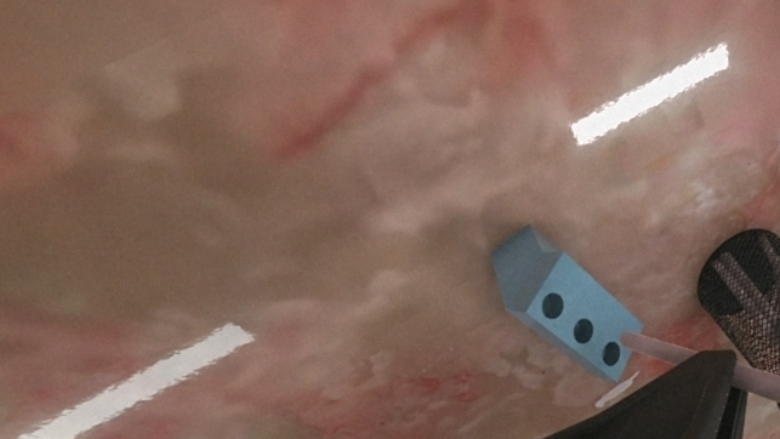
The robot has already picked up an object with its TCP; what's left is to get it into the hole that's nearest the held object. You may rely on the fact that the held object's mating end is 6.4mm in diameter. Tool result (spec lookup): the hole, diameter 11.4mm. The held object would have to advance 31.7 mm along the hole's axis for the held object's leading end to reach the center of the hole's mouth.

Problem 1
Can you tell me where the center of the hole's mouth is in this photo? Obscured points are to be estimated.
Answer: [583, 331]
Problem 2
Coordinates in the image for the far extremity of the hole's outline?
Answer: [593, 332]
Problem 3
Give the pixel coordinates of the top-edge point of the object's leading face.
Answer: [624, 331]
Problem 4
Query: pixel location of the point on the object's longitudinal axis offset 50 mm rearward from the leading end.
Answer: [721, 370]
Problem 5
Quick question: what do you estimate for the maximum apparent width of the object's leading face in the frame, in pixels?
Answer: 14 px
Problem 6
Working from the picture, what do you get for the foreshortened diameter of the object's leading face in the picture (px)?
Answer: 10 px
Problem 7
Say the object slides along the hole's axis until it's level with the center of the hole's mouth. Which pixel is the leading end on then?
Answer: [576, 329]
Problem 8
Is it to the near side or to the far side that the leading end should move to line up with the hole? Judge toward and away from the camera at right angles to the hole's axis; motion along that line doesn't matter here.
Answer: Far side
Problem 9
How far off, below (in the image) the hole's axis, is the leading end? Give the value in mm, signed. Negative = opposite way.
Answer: 0.0
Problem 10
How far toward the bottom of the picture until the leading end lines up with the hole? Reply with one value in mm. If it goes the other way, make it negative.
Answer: 0.0
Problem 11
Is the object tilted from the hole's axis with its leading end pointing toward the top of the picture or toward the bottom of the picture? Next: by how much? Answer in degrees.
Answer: Up, 5°
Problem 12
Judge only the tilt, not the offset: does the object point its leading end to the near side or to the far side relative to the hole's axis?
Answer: Far side
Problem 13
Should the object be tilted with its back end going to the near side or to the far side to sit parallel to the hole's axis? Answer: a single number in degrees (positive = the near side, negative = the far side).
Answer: -4
